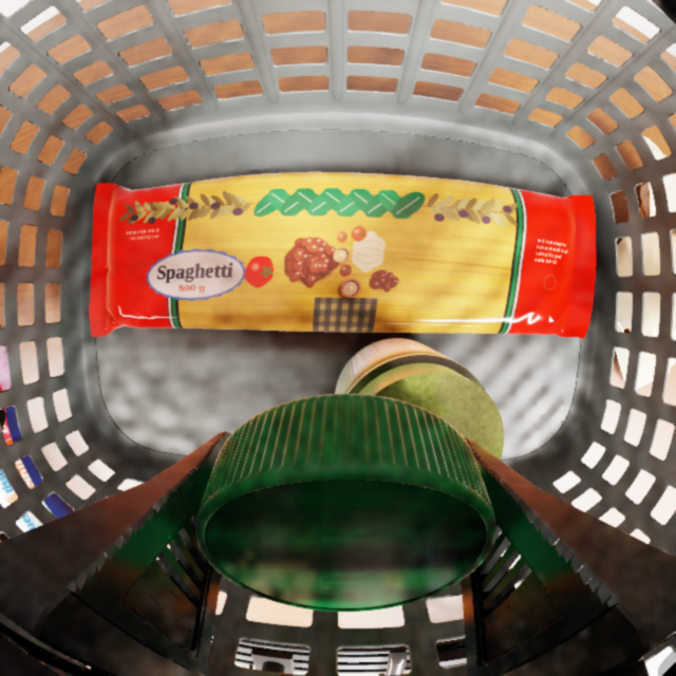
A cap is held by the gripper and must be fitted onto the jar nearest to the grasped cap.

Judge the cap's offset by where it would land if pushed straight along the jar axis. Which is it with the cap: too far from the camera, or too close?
Too close to the camera, 11.3 mm.

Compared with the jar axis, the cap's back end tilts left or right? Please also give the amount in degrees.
left, 6°
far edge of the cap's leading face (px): x=376, y=555
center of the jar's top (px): x=427, y=456
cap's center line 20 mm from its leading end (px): x=345, y=568

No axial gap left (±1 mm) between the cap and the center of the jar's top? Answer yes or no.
no
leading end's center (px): x=345, y=499

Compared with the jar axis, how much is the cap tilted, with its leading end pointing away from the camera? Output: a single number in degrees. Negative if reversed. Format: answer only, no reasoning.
-18

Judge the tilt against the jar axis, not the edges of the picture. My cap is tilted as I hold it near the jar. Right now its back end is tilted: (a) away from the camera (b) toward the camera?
a
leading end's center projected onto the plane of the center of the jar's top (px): x=344, y=450

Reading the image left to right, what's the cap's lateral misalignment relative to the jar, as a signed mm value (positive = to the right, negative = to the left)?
-26.7 mm
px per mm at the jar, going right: 2.9
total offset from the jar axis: 29.0 mm
